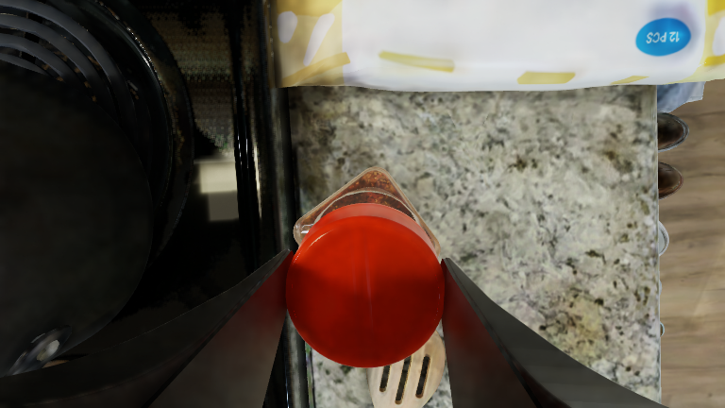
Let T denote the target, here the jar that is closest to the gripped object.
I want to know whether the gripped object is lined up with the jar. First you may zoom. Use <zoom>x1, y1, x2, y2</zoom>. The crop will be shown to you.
<zoom>250, 148, 510, 408</zoom>
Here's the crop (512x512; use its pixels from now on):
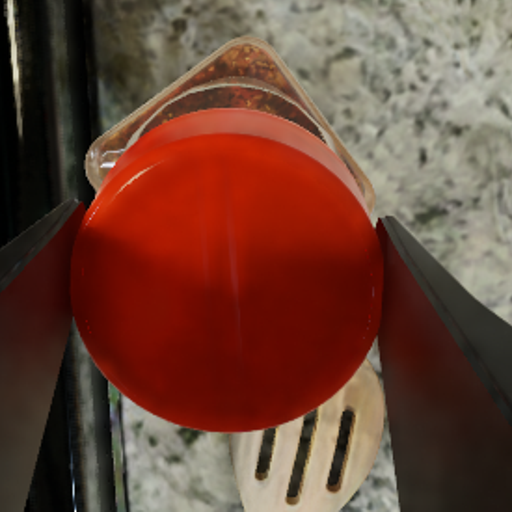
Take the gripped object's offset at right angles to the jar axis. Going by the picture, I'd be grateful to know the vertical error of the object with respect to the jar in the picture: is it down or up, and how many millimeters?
Down, 6.7 mm
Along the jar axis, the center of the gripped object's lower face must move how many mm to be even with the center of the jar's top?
Unclear from nearly end-on: about 0 to 16 mm. A side view would settle it.
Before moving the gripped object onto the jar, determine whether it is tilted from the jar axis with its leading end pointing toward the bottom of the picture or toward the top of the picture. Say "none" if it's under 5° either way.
up
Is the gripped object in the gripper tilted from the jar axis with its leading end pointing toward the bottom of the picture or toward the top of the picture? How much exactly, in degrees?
up, 8°
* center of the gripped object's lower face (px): (229, 246)
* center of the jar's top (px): (231, 209)
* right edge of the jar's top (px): (356, 210)
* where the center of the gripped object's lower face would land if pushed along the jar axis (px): (229, 241)
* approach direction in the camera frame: [0.02, -0.05, 1.00]
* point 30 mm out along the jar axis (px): (230, 243)
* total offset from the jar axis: 6.7 mm
